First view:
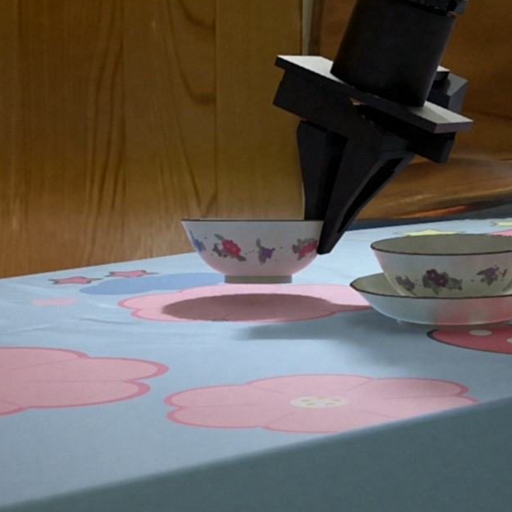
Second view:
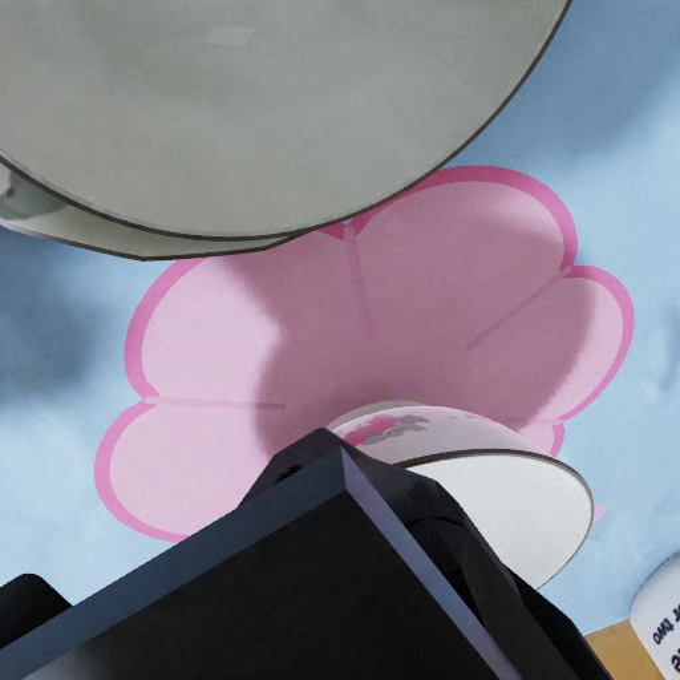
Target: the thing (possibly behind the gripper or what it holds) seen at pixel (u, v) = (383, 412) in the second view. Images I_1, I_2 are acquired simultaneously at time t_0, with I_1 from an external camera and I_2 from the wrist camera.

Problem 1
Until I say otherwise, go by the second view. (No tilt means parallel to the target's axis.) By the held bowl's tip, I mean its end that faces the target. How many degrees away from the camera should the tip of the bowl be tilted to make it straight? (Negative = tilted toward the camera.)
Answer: 2°
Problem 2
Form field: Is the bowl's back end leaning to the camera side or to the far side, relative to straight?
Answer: The back end leans 2° to the far side.
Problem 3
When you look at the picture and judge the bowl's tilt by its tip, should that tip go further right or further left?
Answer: The tip should go further left.
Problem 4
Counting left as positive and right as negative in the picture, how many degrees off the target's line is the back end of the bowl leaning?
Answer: 6°
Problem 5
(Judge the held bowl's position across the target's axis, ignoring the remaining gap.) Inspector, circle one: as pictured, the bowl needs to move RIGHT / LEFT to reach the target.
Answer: Right
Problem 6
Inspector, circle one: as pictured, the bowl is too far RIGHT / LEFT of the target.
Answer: Left
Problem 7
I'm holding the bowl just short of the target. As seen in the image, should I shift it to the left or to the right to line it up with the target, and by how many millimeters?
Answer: To the right, 6 mm
